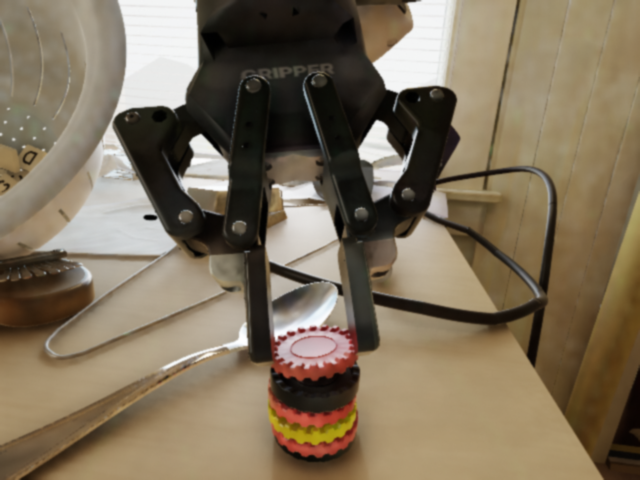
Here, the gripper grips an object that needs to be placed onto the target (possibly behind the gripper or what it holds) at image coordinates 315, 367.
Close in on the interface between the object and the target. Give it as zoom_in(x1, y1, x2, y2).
zoom_in(260, 300, 420, 460)
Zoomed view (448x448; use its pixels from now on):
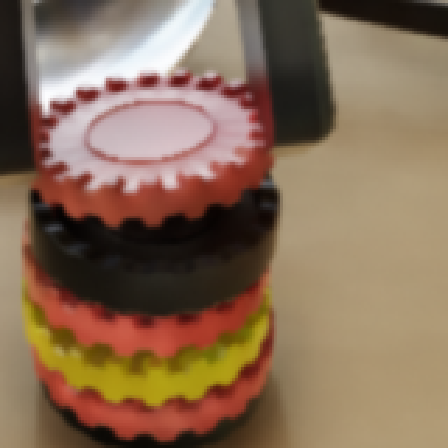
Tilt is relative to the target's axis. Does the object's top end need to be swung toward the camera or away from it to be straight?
The top end needs to be swung toward the camera.
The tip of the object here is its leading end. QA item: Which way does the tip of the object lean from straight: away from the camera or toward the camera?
The tip leans 6° toward the camera.
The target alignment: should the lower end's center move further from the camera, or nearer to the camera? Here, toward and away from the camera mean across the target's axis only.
Nearer
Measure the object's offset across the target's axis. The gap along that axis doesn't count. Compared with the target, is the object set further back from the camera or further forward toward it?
Further back
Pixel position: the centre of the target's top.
x=155, y=188
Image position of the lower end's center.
x=152, y=158
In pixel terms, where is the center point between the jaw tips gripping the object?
x=154, y=164
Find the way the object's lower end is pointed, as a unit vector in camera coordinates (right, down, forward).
[0.08, 0.98, 0.20]
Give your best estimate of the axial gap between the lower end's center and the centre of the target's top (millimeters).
2.6
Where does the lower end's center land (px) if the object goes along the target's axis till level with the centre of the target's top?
x=151, y=175
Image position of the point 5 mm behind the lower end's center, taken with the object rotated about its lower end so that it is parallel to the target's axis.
x=154, y=124
